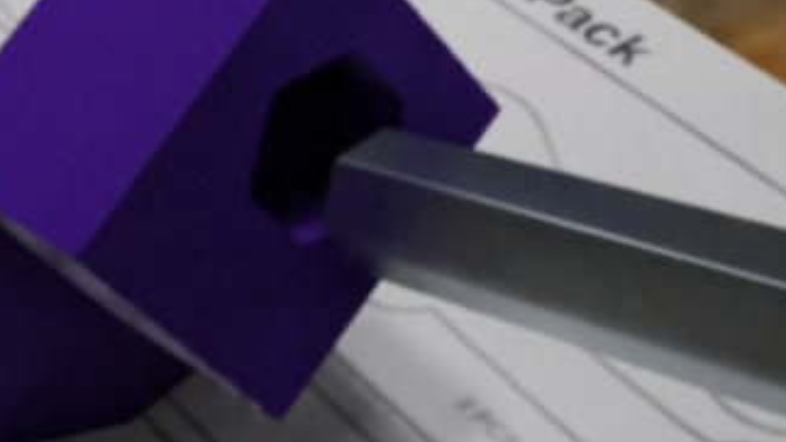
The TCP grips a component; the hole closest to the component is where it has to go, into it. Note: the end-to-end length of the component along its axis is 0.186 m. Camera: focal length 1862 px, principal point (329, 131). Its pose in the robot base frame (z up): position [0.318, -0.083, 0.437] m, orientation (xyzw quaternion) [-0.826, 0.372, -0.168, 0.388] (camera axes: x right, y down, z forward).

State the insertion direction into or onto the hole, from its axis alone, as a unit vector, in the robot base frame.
[0.14, 0.96, -0.26]
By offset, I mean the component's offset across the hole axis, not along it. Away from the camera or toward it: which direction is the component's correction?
Toward the camera.
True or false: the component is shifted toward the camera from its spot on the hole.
False
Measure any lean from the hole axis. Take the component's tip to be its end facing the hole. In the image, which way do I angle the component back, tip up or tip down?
Tip up
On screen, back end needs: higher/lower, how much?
Lower, 6.2°
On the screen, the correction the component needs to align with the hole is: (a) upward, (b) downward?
(a) upward
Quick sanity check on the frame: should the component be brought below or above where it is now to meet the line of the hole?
Above
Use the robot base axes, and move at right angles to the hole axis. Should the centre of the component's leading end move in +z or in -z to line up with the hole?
+z
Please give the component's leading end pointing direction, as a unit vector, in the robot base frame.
[0.05, 0.95, -0.32]
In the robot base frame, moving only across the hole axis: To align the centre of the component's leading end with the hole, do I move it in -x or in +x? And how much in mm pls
-x, 1.6 mm
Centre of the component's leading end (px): (373, 200)
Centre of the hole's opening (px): (329, 148)
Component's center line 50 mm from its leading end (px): (705, 299)
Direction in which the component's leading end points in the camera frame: [-0.67, -0.18, 0.72]
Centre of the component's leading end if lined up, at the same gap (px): (352, 158)
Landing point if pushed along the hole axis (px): (350, 188)
